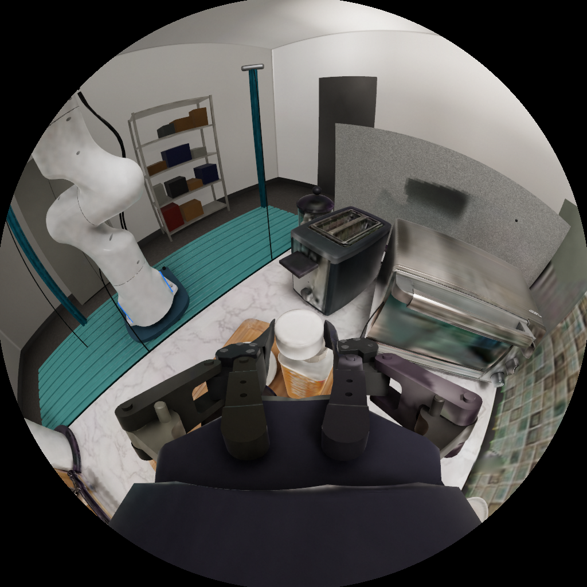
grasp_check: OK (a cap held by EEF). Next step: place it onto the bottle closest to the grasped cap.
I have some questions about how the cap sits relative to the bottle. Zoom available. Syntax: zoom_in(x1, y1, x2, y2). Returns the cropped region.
zoom_in(250, 310, 350, 410)
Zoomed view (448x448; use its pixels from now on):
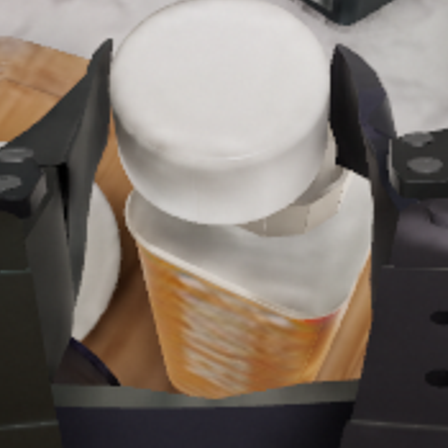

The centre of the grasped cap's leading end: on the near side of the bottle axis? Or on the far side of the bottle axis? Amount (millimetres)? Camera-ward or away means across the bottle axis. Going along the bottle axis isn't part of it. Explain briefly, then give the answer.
Bottom at (222, 137), bottle at (280, 136)
Gap along the axis ≈ 23.1 mm
Pushed straight on, it lands at (222, 187)
Its miss has a component of 54.1 px to the near side
Scale that way ≈ 3.9 px/mm
Offset = 54.1 / 3.9 = 13.9 mm
Answer: near side, 13.9 mm

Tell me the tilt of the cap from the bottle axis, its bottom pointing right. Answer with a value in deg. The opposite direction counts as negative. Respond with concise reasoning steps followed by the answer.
Bottom at (222, 137)
20 mm back along its center line: (220, 74)
If it were straight, that would be at (222, 85)
The difference has a component of 2.8 px left
At about 5.41 px/mm, that's 2.8 / 5.41 = 0.5 mm
Its tail end leans asin(0.5 / 20) = 1° that way, so its bottom points right
Answer: +1

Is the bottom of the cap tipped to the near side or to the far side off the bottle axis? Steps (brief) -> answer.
If it were straight, the cap would be seen about 29° from end-on
It's seen about 36° from end-on
Its tail end leans 36 - 29 = 7° to the far side, so its bottom points to the near side
Answer: near side

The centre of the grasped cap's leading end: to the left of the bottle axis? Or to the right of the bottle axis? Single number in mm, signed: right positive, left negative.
-12.5

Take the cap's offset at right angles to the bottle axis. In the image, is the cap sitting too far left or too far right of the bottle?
Left
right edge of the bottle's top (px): (360, 139)
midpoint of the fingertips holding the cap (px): (221, 97)
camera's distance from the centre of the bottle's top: 21.3 cm
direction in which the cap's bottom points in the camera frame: [0.04, 0.76, 0.65]
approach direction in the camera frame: [0.02, 0.67, 0.74]
